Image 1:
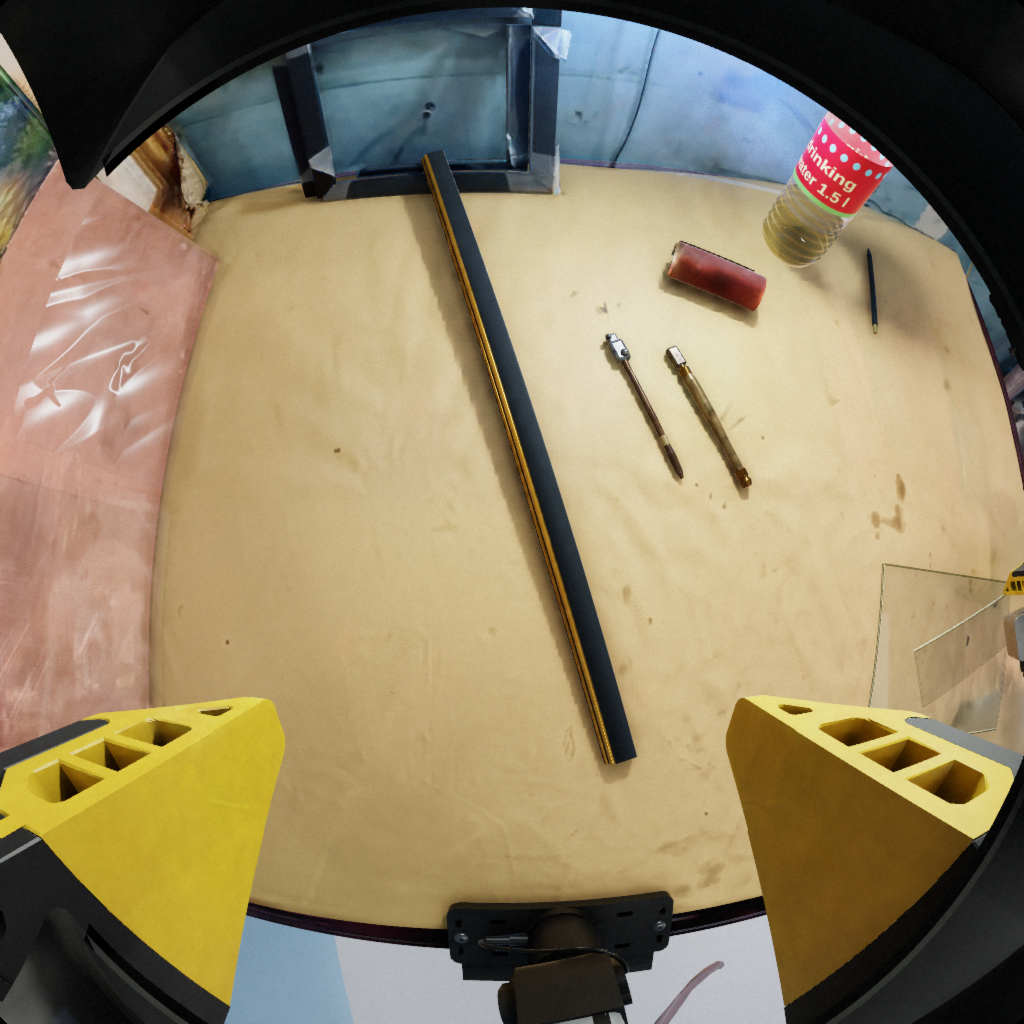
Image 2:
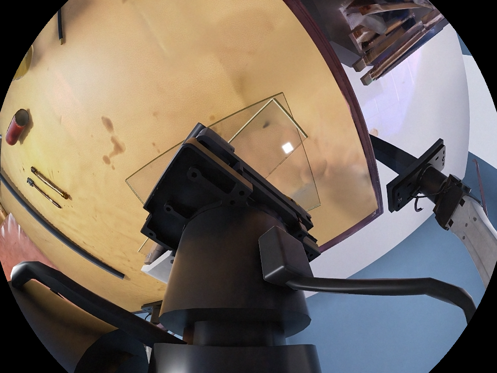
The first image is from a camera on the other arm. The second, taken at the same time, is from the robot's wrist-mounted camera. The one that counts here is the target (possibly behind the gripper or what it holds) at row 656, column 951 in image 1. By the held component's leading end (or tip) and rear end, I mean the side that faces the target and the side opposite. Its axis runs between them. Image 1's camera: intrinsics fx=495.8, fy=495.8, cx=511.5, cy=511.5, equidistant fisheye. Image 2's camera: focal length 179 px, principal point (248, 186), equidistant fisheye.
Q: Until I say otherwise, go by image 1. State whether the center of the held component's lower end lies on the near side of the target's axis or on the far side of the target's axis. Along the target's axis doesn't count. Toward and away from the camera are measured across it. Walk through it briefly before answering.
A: Image 1: leading end at (988, 633), target at (951, 656)
Image 2: leading end at (203, 207), target at (223, 193)
Let g be the gap along the axis, d the offset away from image 1's camera, and s the offset downward in image 1
s ≈ -25.9 mm
In image 1 it looks 40.6 mm out along the axis: 0.77 g + 0.63 d + 0.02 s = 40.6
In image 2 it looks 17.1 mm out along the axis: 0.53 g - 0.46 d + 0.71 s = 17.1
Solving: g = 60.0 mm, d = -8.0 mm
So: near side
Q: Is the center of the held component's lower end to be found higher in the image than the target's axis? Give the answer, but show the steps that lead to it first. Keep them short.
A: Leading end at (988, 633), target at (951, 656)
Gap along the axis ≈ 59.8 mm
Pushed straight on, it lands at (949, 633)
Its miss has a component of 23.4 px toward the top of the picture
Scale that way ≈ 0.9 px/mm
Offset = 23.4 / 0.9 = 26.0 mm
So: yes
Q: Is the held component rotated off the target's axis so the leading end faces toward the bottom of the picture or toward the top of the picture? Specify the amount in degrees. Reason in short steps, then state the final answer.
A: Leading end at (988, 633)
10 mm back along its center line: (995, 632)
If it were straight, that would be at (995, 633)
The difference has a component of 0.5 px toward the top of the picture
At about 1.0 px/mm, that's 0.5 / 1.0 = 0.5 mm
Its rear end leans asin(0.5 / 10) = 3° that way, so its leading end points toward the bottom of the picture
So: down, 3°
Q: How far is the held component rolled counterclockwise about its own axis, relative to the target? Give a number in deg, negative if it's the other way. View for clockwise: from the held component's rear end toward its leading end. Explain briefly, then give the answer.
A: Across its leading end, its midline runs from (984, 607) to (991, 659)
Matched to the target, that would run from (988, 606) to (986, 660)
So it's rolled about 20° counterclockwise
So: 20
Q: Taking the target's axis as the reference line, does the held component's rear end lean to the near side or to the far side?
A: far side
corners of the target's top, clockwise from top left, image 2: (124, 179), (282, 91), (321, 205), (191, 255)
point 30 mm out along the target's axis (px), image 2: (222, 206)
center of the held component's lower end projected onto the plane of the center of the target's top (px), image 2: (209, 181)
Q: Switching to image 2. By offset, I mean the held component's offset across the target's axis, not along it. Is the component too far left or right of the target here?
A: left
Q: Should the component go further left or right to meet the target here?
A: right
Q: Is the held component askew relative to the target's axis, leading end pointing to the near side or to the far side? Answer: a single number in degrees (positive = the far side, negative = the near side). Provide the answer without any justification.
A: 4
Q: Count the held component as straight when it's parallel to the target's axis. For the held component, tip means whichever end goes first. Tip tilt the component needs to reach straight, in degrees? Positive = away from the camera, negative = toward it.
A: -4°
